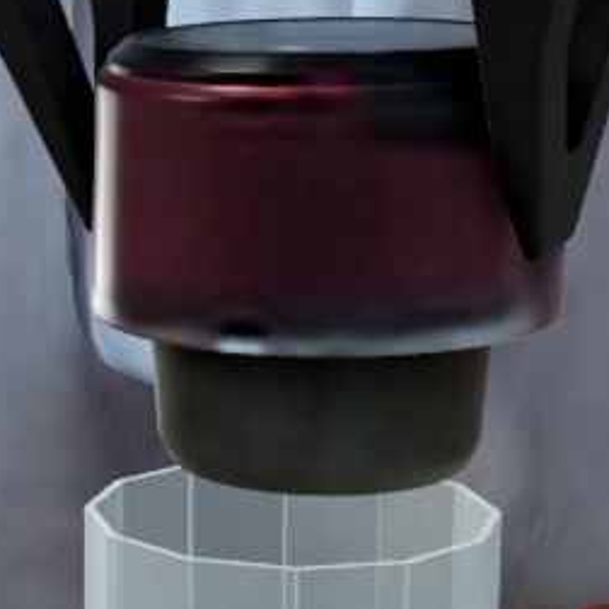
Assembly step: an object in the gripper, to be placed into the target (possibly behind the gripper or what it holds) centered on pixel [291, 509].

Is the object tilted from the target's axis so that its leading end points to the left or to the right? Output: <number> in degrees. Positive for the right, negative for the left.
0

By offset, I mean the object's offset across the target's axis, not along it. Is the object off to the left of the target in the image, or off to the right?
It's off to the right.

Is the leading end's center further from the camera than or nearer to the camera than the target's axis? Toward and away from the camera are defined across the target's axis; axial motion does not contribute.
Further

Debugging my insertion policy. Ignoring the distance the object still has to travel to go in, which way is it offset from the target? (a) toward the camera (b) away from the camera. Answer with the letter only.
b

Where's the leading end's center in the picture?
(317, 459)

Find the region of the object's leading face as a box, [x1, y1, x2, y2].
[167, 422, 469, 500]

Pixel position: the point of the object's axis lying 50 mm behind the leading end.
(322, 135)

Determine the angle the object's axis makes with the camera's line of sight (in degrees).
75°

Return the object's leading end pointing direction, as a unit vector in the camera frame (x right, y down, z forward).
[0.02, 0.98, 0.21]

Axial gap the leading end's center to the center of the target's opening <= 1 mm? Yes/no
No

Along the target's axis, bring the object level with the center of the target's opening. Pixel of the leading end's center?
(316, 495)
